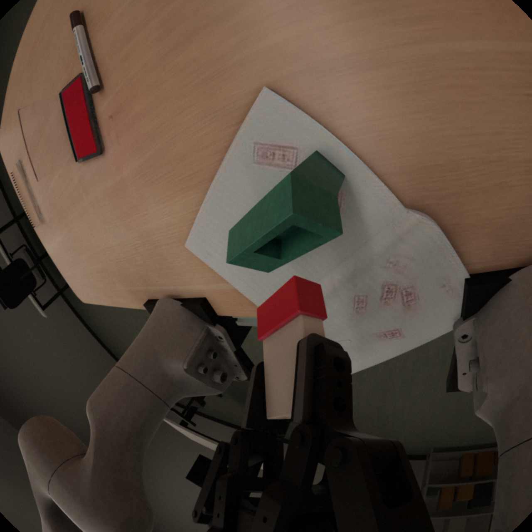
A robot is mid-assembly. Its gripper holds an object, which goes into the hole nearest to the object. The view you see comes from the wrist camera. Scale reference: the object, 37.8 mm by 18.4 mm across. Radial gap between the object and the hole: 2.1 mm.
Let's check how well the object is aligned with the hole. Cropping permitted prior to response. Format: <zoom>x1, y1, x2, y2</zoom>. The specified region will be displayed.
<zoom>190, 200, 400, 410</zoom>
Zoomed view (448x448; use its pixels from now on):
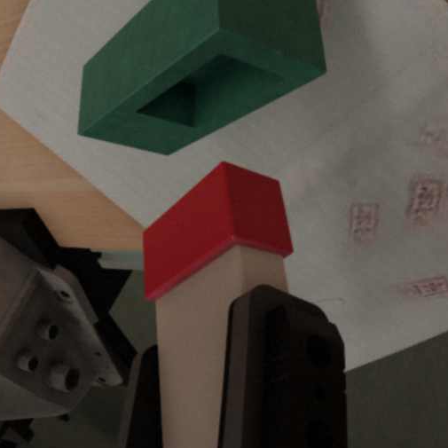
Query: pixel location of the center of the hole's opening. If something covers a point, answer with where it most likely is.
x=206, y=95
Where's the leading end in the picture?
x=207, y=207
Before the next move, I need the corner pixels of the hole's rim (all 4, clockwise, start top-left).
x=135, y=112, x=220, y=53, x=286, y=78, x=195, y=128
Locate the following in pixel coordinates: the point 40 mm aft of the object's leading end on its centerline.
x=223, y=354
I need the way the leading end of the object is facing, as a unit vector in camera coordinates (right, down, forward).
[-0.05, -0.77, 0.63]
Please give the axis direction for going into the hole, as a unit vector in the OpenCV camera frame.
[0.01, -0.93, 0.37]
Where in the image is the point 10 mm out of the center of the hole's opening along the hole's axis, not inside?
x=207, y=128
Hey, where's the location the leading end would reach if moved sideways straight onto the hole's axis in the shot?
x=208, y=207
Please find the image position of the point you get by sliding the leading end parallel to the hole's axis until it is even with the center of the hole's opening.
x=205, y=96
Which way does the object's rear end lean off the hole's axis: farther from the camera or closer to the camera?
Closer
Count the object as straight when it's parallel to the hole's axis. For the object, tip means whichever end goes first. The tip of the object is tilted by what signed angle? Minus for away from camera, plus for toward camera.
-18°
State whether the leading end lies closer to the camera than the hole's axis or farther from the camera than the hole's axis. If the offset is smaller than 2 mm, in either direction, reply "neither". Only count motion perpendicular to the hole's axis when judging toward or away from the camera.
neither
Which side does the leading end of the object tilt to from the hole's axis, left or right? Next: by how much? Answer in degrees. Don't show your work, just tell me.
Left, 5°
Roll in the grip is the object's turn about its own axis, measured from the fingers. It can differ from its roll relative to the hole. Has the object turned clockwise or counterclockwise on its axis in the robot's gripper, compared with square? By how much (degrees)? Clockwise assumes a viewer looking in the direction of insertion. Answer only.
Clockwise, 1°
